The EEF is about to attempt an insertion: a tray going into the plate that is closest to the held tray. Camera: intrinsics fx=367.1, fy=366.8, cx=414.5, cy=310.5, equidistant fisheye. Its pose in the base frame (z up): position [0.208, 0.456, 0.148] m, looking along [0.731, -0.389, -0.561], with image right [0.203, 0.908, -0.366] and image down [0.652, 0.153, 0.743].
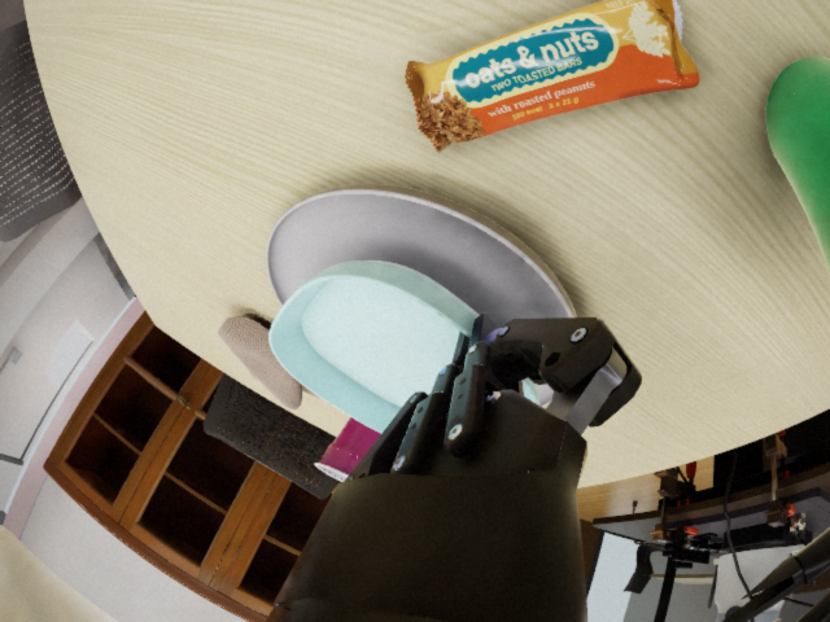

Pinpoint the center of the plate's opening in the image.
[407, 336]

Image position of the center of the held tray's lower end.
[405, 352]

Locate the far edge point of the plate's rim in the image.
[382, 390]

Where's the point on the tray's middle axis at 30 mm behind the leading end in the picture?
[391, 385]

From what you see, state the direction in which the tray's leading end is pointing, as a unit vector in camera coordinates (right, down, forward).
[0.32, -0.71, 0.62]

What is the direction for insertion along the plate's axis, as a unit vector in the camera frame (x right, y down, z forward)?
[0.37, -0.74, 0.56]

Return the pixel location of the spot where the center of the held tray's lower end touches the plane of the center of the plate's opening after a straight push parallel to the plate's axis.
[413, 335]

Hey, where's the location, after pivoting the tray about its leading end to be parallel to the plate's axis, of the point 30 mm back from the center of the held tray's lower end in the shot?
[389, 386]

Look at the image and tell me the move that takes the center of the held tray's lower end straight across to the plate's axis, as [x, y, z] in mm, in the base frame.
[3.2, -5.8, 0.0]

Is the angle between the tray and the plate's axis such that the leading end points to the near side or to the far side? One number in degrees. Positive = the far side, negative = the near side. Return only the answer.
4.5

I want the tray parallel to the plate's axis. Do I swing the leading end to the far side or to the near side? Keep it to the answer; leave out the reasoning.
Near side

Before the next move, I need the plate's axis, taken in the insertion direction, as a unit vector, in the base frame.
[0.00, 0.00, -1.00]

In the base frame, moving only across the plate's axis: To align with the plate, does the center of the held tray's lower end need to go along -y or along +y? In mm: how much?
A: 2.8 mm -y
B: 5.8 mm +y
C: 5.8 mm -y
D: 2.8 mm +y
C

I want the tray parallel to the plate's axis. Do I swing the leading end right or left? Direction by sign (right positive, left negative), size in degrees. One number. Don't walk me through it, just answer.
2.0

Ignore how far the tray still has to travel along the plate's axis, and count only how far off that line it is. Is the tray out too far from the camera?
No

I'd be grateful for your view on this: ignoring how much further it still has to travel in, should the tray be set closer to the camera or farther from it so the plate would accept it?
farther
